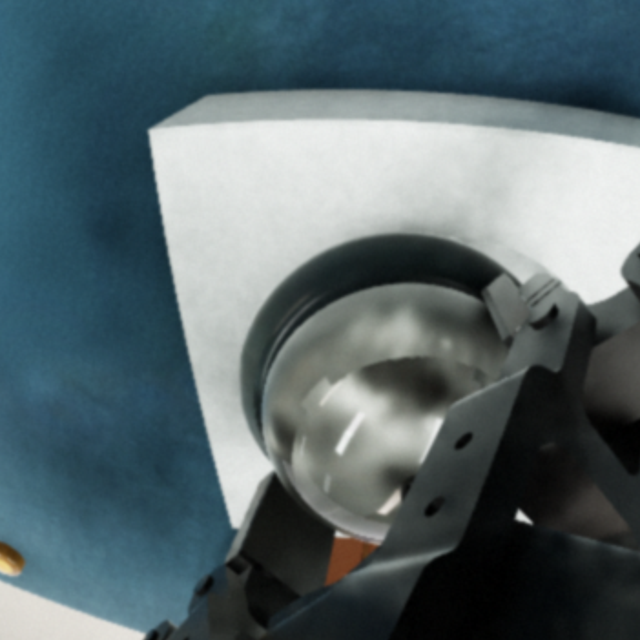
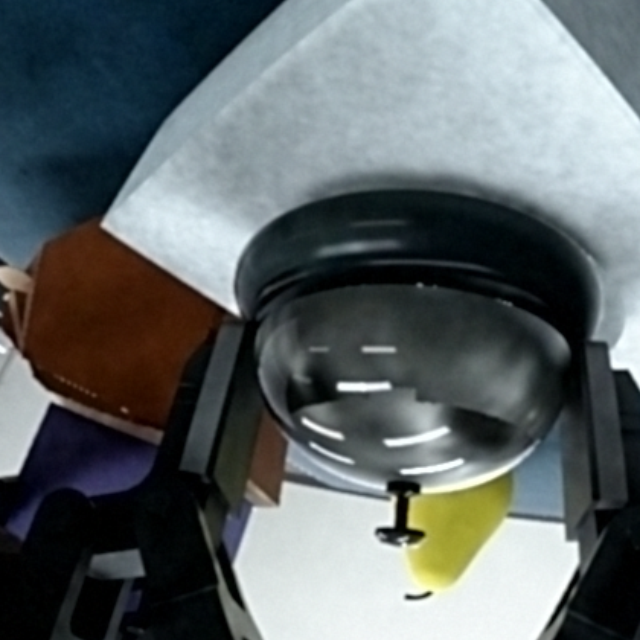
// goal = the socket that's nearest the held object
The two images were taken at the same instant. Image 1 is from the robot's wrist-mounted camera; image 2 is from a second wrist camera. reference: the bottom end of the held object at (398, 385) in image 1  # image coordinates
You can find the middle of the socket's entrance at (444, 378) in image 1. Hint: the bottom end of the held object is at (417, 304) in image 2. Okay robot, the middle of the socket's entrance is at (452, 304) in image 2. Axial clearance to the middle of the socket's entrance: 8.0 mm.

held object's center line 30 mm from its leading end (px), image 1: (410, 455)
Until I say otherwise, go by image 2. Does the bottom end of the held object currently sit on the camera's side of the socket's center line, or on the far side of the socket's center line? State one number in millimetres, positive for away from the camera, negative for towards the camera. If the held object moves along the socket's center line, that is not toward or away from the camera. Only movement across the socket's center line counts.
-10
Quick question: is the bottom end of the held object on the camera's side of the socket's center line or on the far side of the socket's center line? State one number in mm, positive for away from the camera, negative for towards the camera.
-10
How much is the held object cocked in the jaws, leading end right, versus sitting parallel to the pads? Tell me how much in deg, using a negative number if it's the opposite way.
0
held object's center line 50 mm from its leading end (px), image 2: (399, 529)
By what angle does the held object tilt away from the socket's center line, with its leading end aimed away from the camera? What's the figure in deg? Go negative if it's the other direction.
2
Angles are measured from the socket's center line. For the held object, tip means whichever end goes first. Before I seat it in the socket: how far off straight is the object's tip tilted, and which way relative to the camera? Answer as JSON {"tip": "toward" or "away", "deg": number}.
{"tip": "away", "deg": 2}
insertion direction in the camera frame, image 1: [0.08, -0.67, 0.74]
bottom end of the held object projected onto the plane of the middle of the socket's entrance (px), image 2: (426, 274)
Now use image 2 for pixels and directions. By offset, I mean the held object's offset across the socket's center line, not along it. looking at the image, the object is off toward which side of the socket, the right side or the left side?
the left side
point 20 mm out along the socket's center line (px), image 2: (432, 378)
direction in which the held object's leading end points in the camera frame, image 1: [-0.04, -0.56, 0.83]
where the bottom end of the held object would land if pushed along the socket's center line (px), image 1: (399, 366)
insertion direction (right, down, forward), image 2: [0.25, -0.81, 0.53]
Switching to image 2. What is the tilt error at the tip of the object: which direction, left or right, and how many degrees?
Left, 10°
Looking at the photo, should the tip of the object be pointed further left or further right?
It should be pointed further right.
